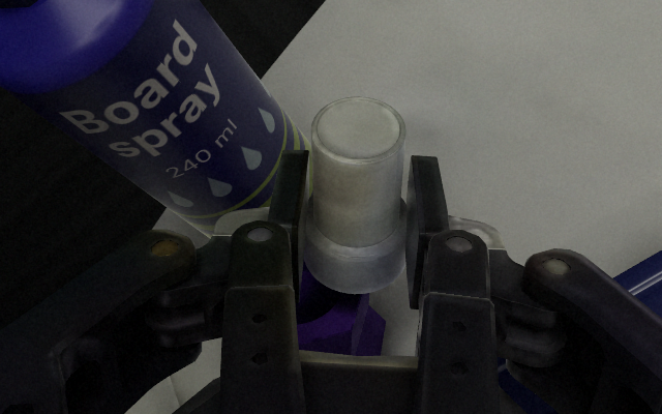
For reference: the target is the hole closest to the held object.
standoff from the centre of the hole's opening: 12.9 mm
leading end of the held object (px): (355, 250)
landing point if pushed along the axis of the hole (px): (354, 273)
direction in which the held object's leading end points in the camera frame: [0.01, 0.63, 0.77]
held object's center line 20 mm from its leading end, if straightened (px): (356, 208)
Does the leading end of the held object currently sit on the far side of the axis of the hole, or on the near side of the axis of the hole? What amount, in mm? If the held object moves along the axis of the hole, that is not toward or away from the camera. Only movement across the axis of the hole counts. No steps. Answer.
0.2 mm to the far side
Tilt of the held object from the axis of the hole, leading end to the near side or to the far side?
near side
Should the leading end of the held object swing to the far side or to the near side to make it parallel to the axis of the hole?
far side
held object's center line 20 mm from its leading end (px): (356, 203)
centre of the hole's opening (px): (292, 277)
